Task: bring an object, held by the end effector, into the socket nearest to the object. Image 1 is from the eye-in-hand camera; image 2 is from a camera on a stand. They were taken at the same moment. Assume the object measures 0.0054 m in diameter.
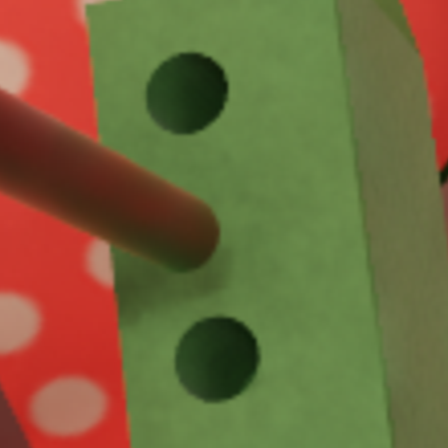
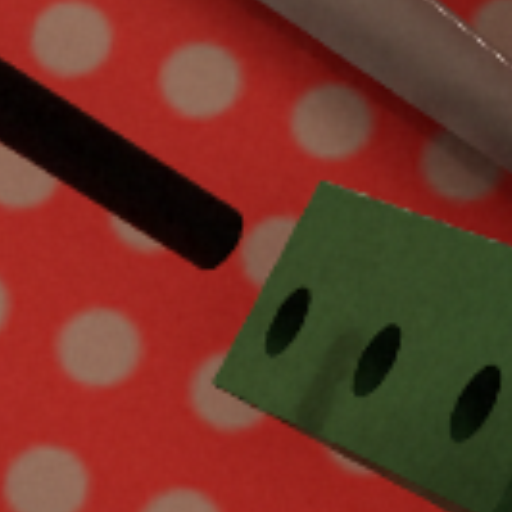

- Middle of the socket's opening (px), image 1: [216, 359]
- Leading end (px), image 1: [182, 234]
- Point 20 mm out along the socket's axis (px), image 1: [125, 293]
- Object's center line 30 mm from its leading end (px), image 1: [58, 171]
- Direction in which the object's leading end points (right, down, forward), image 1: [0.35, 0.15, 0.93]
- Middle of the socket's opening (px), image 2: [376, 360]
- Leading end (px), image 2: [221, 241]
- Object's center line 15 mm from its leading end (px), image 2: [71, 145]
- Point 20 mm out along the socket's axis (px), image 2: [160, 241]
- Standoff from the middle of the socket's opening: 14 mm
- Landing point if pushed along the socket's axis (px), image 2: [367, 322]
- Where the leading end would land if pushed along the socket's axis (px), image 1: [241, 281]
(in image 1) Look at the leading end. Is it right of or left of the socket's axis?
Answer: Right
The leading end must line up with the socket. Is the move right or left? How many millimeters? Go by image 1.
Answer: Left, 2 mm
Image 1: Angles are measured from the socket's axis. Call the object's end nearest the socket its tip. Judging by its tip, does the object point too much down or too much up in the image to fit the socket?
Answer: up
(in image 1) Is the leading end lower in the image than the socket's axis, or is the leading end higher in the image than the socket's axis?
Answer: Higher
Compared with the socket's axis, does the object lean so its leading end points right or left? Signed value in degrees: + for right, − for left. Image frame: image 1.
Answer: -3
